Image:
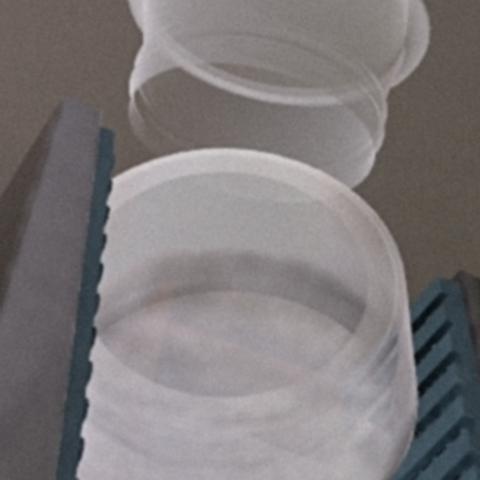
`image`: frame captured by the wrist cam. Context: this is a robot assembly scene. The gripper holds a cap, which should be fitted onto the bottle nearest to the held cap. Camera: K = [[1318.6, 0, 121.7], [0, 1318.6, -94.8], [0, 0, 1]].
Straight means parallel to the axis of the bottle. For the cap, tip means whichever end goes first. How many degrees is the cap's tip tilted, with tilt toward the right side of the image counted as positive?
-9°
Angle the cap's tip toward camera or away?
toward
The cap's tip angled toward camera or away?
away
